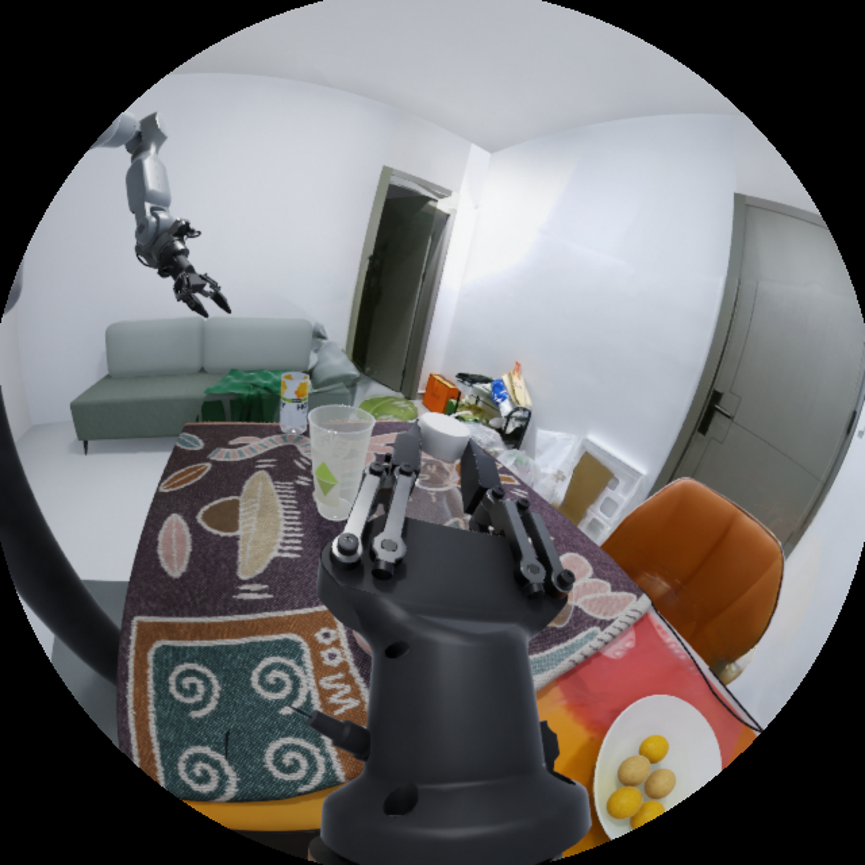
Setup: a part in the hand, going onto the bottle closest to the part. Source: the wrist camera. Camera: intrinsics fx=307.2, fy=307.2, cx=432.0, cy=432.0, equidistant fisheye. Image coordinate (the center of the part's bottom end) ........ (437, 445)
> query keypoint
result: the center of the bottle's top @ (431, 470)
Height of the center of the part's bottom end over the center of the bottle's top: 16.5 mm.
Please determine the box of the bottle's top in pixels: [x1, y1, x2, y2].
[402, 455, 459, 487]

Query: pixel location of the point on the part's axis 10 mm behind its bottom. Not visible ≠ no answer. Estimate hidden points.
(443, 431)

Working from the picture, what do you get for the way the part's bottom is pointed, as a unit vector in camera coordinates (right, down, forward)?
[-0.32, 0.86, 0.38]

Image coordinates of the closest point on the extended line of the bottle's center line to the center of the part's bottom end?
(436, 447)

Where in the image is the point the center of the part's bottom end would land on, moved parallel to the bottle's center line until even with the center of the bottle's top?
(432, 468)

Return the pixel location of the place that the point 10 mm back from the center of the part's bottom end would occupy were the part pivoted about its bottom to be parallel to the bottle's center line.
(441, 431)

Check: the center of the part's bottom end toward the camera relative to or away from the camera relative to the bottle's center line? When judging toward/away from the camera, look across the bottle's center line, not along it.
Away

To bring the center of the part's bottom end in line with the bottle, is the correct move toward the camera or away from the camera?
Toward

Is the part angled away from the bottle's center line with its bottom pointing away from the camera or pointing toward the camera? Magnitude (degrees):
1° toward

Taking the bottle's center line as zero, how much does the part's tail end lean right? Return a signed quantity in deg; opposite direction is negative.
7

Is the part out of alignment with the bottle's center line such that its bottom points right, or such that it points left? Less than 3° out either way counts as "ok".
Left

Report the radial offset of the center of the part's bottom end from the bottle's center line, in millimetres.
3.2
